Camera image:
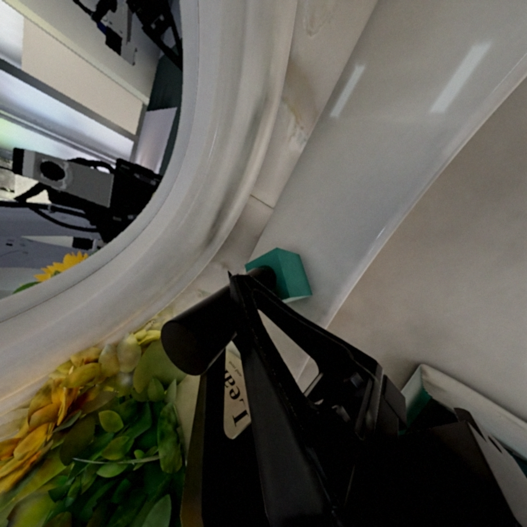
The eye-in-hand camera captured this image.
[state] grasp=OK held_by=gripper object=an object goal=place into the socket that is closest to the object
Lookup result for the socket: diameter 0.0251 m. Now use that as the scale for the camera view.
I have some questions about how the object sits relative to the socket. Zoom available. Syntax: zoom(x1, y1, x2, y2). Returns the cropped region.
zoom(140, 190, 330, 380)
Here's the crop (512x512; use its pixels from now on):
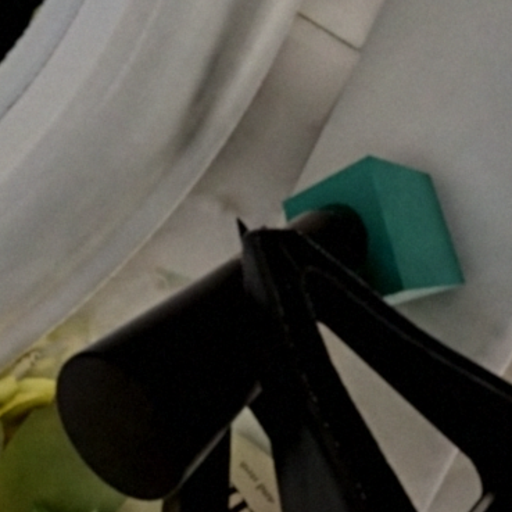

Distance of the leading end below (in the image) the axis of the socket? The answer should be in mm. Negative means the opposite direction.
+2

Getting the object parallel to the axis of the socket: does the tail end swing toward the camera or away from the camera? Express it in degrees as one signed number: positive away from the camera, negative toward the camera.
+16

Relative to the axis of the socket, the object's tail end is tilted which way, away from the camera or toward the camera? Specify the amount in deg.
toward, 16 deg

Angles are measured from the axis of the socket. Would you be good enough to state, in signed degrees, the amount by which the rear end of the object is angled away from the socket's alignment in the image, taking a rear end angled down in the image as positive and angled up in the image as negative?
+20°

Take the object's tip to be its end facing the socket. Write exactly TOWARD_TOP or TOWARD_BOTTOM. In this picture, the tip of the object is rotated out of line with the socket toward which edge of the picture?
TOWARD_TOP

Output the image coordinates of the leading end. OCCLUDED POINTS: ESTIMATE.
(323, 249)

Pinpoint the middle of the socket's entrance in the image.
(334, 243)

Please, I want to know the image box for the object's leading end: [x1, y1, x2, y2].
[286, 209, 363, 287]

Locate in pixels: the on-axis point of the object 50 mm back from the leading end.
(218, 340)

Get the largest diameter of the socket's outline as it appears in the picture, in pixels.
82 px

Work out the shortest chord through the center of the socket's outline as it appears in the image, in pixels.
63 px

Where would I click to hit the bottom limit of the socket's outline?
(333, 285)

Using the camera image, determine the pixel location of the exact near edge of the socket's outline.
(368, 244)

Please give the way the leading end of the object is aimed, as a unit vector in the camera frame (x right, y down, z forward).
[0.39, -0.24, 0.89]

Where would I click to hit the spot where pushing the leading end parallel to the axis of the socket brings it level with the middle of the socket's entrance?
(336, 249)

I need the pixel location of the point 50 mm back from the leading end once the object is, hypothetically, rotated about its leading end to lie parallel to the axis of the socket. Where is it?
(165, 246)
